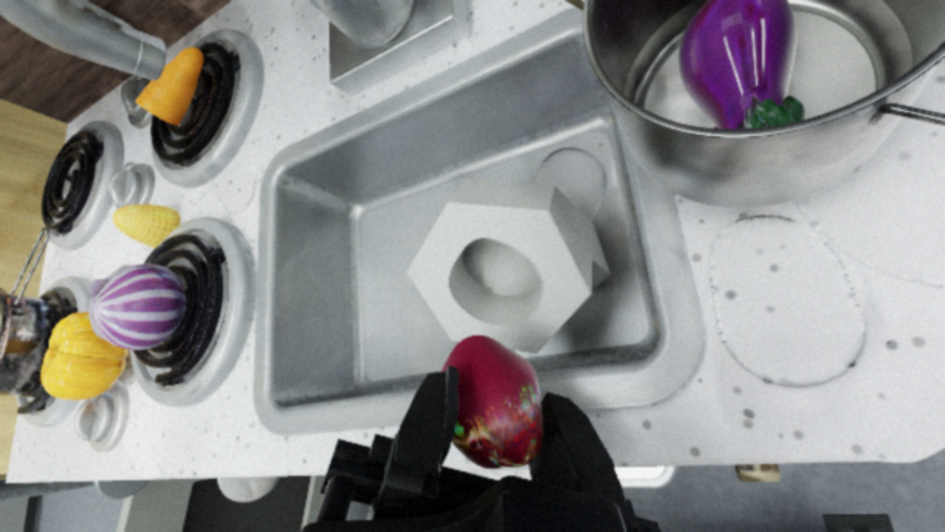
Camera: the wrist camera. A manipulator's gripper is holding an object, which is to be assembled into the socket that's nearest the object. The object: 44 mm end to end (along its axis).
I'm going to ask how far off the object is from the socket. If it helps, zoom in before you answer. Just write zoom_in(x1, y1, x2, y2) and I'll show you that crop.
zoom_in(280, 160, 650, 530)
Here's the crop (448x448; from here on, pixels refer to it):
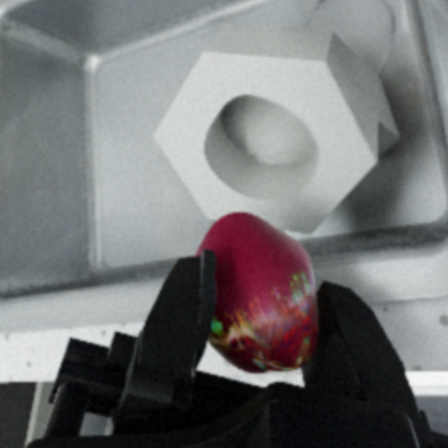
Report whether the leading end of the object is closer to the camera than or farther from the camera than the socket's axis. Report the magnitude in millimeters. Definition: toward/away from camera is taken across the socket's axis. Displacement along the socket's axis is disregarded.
farther, 24.2 mm
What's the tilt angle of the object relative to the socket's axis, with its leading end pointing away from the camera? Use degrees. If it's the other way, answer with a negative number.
15
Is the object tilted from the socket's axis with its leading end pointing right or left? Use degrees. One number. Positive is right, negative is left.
-12
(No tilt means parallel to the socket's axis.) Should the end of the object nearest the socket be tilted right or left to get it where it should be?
right
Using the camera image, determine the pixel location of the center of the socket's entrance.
[260, 149]
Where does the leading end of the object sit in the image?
[250, 267]
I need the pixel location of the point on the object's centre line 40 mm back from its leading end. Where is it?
[260, 348]
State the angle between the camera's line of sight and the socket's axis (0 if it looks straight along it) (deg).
32°
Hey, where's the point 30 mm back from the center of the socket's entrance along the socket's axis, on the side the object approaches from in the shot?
[243, 196]
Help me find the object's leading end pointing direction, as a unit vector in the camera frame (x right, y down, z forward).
[-0.04, -0.31, 0.95]
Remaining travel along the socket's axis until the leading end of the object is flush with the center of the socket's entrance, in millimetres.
34.8 mm
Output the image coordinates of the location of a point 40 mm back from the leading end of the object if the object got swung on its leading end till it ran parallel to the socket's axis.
[221, 366]
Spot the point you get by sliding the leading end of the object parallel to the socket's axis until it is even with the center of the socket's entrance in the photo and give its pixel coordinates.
[268, 207]
